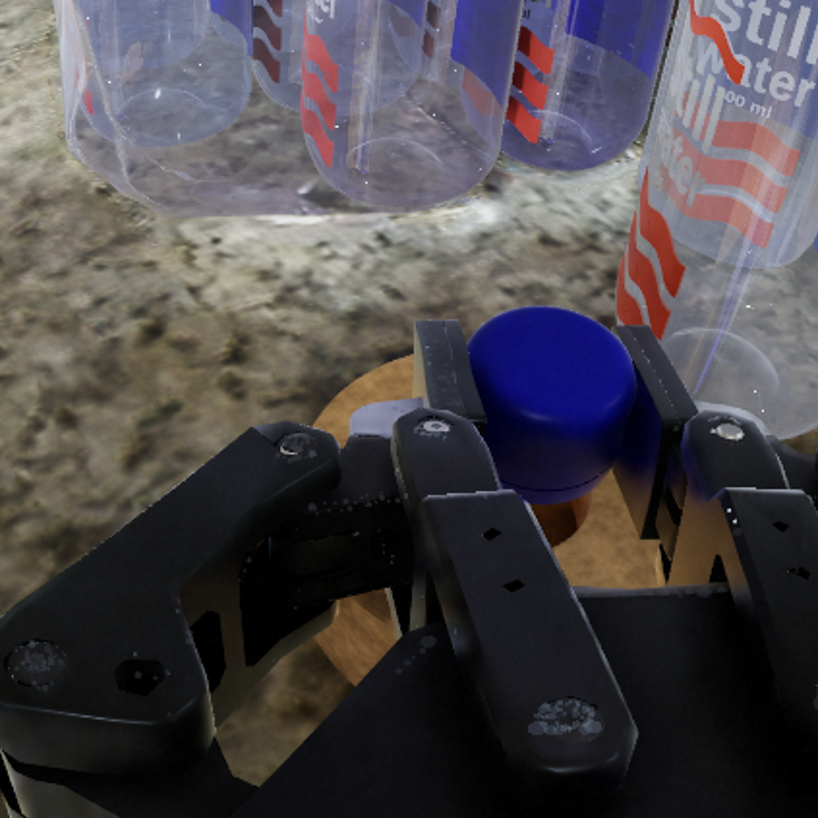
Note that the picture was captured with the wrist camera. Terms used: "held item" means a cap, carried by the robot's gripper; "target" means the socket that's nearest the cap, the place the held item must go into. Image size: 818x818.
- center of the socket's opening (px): (505, 482)
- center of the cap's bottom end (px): (533, 439)
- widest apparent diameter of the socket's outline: 176 px
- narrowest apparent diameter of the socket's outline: 132 px
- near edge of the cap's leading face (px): (516, 502)
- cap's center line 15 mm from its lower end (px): (548, 380)
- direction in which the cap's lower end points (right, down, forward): [-0.06, 0.76, 0.65]
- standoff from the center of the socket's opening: 18 mm
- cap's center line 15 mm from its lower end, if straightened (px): (550, 377)
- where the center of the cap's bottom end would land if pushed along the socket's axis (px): (515, 503)
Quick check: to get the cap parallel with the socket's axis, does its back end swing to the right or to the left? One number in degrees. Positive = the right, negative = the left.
1
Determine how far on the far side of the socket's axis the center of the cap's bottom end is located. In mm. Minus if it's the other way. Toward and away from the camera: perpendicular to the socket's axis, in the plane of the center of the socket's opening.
-4
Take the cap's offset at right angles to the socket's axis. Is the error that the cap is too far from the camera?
No
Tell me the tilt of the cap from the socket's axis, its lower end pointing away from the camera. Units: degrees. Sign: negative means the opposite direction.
3
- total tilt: 3°
